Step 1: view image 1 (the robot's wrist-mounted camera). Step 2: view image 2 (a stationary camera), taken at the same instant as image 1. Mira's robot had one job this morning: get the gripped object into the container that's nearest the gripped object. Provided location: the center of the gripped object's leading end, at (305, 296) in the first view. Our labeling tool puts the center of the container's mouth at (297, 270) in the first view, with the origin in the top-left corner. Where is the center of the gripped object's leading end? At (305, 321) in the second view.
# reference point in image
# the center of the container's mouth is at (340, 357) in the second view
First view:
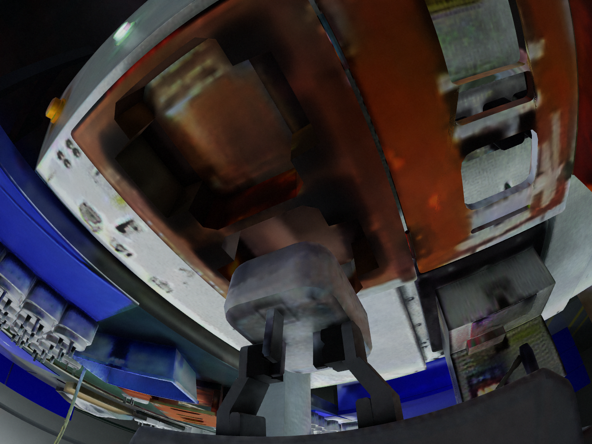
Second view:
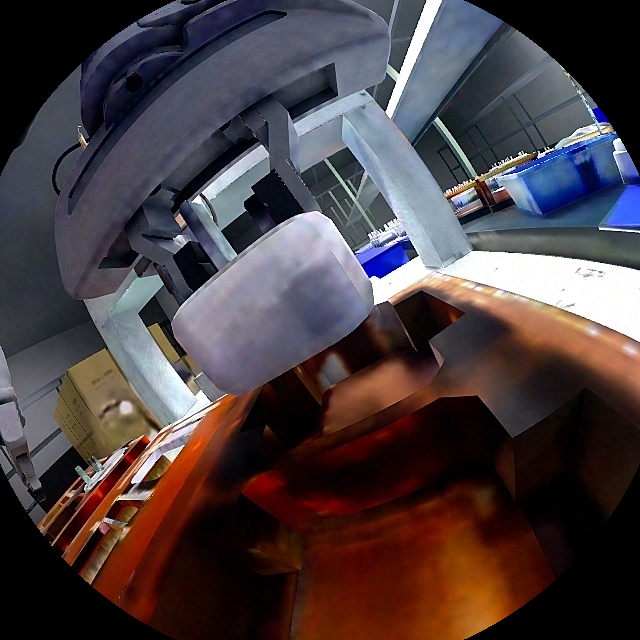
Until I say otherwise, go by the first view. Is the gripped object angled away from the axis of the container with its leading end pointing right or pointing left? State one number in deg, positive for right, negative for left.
1.4
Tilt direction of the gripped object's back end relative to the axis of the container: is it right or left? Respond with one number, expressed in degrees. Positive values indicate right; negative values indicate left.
-1.4
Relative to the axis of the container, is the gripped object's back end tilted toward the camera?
Yes
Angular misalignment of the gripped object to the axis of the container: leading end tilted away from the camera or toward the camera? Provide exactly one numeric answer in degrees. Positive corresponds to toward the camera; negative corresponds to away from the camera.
-4.6
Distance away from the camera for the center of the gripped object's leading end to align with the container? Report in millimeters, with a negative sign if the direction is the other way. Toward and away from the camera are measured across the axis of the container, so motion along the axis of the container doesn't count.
0
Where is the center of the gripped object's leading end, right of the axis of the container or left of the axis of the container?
Right
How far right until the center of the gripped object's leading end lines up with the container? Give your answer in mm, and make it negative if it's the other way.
-4
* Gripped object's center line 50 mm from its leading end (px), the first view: (303, 378)
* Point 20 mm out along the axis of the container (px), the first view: (297, 296)
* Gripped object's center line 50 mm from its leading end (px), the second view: (230, 216)
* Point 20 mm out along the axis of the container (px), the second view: (312, 316)
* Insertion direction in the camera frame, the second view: [0.54, 0.82, 0.19]
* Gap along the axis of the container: 20 mm
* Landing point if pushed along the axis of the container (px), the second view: (332, 360)
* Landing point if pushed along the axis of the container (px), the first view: (304, 269)
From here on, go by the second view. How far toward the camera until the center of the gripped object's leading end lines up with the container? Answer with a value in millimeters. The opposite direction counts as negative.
2
